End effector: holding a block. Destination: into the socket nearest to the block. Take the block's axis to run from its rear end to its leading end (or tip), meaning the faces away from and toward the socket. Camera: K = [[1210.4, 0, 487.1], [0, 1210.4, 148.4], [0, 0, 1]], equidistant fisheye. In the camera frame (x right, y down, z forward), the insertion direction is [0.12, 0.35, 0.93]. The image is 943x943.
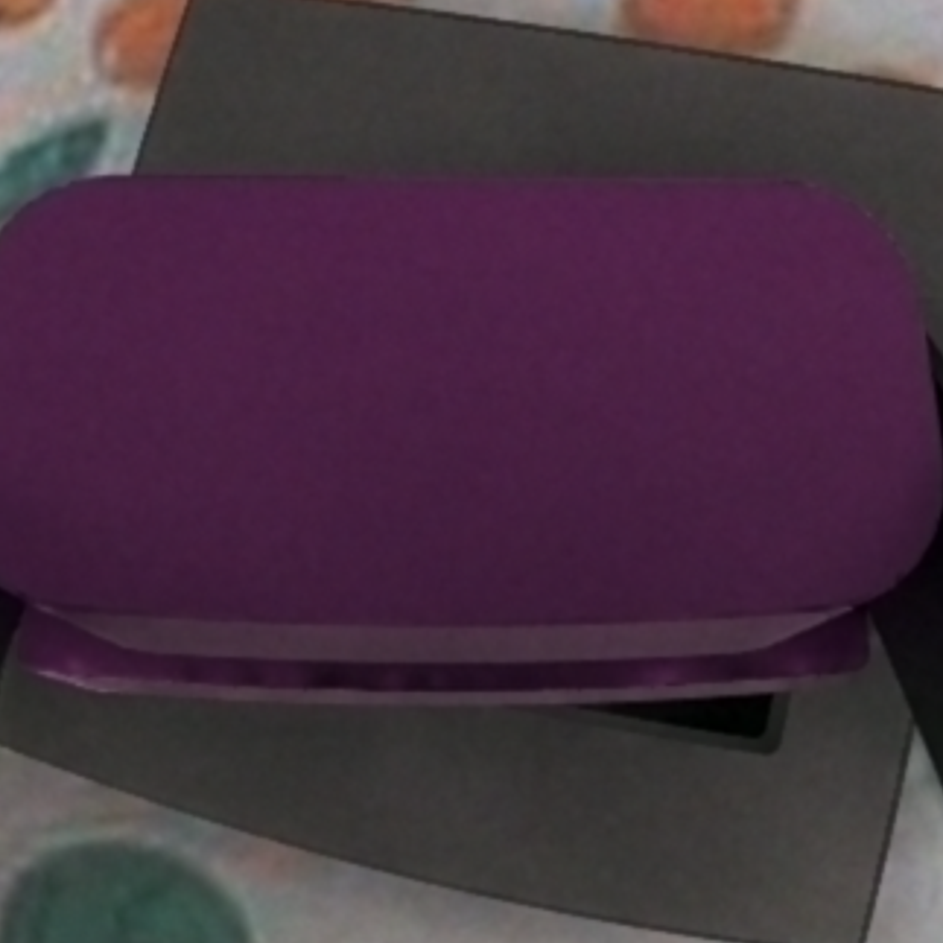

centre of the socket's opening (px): (478, 523)
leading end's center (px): (442, 528)
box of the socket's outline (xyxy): [131, 293, 841, 757]
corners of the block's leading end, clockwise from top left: (111, 354), (772, 357), (801, 689), (83, 689)
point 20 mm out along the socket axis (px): (447, 511)
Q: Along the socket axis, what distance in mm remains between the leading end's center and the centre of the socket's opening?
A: Can't tell exactly when looking along the axis: probably 7 to 20 mm. A side view would help.
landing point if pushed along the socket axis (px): (458, 533)
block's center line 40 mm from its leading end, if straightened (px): (335, 494)
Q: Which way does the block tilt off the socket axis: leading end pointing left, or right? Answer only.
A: left
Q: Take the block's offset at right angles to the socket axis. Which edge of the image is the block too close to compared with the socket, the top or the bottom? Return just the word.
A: bottom
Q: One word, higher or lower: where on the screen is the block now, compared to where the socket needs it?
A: lower
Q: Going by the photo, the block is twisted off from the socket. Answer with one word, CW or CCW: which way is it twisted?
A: CCW
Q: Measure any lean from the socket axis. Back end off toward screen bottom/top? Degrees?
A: Toward screen top, 9°
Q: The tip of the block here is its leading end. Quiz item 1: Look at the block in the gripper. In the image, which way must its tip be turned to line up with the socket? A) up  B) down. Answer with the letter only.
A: A
